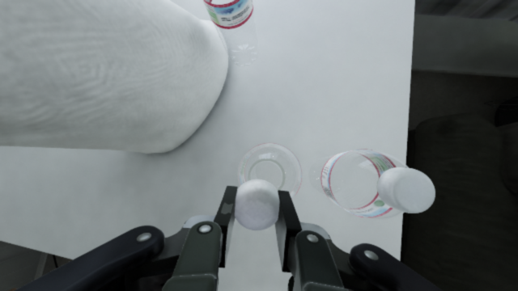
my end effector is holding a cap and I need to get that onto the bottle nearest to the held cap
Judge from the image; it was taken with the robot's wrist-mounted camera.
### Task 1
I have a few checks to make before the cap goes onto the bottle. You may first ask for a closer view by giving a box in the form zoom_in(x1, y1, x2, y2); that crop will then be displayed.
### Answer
zoom_in(220, 140, 330, 250)
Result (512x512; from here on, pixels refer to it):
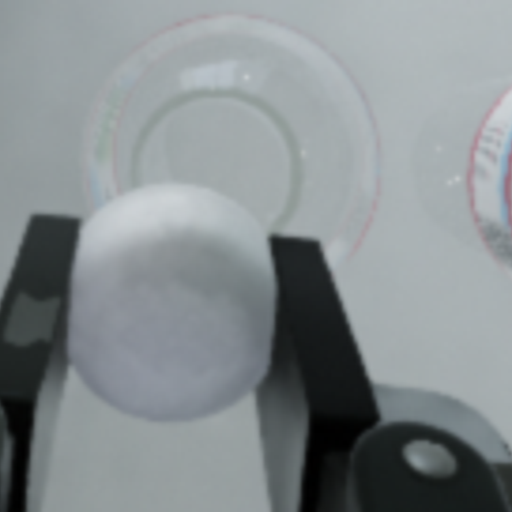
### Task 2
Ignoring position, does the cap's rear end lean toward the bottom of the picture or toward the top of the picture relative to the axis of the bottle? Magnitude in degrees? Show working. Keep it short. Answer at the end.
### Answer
Leading end at (171, 280)
10 mm back along its center line: (171, 321)
If it were straight, that would be at (162, 295)
The difference has a component of 26.1 px toward the bottom of the picture
At about 8.39 px/mm, that's 26.1 / 8.39 = 3.1 mm
Its rear end leans asin(3.1 / 10) = 18° that way, so its leading end points toward the top of the picture
So: 18 degrees down
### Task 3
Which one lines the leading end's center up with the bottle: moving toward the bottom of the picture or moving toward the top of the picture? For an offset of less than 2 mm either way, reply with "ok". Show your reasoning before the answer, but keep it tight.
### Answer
Leading end at (171, 280), bottle at (211, 176)
Gap along the axis ≈ 8.5 mm
Pushed straight on, it lands at (178, 270)
Its miss has a component of 94.3 px toward the bottom of the picture
Scale that way ≈ 6.97 px/mm
Offset = 94.3 / 6.97 = 13.5 mm
So: Up
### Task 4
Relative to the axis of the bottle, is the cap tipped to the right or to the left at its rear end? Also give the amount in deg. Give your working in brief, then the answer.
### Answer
Leading end at (171, 280)
10 mm back along its center line: (171, 321)
If it were straight, that would be at (162, 295)
The difference has a component of 8.9 px to the right
At about 8.04 px/mm, that's 8.9 / 8.04 = 1.1 mm
Its rear end leans asin(1.1 / 10) = 6° that way, so its leading end points to the left
So: 6 degrees right
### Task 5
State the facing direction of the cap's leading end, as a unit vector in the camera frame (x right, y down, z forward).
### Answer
[-0.01, -0.19, 0.98]
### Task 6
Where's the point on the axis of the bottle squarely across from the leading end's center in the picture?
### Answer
(207, 179)
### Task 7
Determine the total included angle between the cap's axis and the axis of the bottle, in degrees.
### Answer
19
